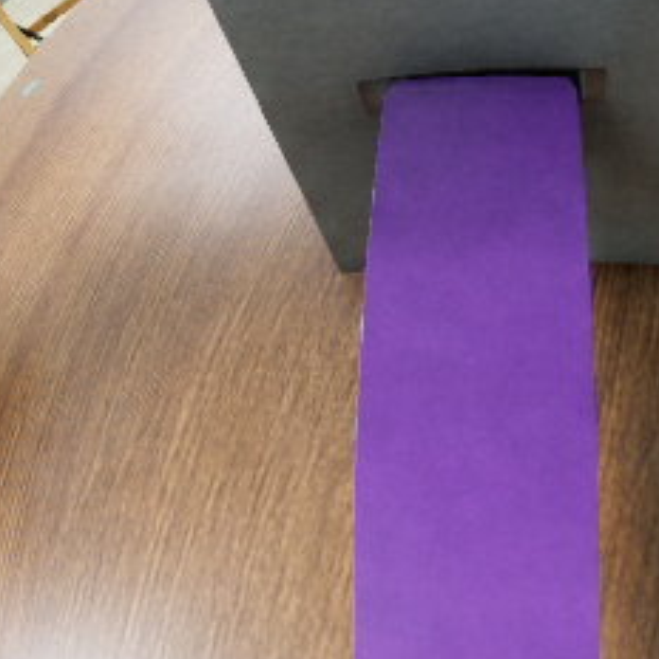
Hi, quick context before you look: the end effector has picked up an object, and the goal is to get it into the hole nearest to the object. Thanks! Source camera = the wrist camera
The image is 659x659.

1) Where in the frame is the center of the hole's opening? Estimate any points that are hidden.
(482, 87)

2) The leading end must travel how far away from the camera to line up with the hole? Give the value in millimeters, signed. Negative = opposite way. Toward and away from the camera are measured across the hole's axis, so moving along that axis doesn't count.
3.6

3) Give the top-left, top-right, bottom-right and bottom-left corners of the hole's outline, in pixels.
(377, 81), (585, 70), (583, 101), (385, 111)

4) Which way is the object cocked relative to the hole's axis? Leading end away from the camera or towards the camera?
towards

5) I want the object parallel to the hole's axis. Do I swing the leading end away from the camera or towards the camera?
away

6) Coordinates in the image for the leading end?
(481, 78)

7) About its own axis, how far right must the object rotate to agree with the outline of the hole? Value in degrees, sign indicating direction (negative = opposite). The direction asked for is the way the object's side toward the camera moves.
-3

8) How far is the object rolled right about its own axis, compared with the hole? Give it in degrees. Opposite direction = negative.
3

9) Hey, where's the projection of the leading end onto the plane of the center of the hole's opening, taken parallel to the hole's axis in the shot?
(481, 74)

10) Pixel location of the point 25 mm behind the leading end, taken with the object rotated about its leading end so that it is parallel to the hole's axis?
(478, 164)

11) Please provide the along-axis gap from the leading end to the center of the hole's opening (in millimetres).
1.7

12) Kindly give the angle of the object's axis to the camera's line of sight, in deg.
42

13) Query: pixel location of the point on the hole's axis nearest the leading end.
(481, 92)

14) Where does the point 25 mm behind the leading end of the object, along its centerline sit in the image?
(479, 172)

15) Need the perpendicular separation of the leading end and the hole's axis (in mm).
3.6
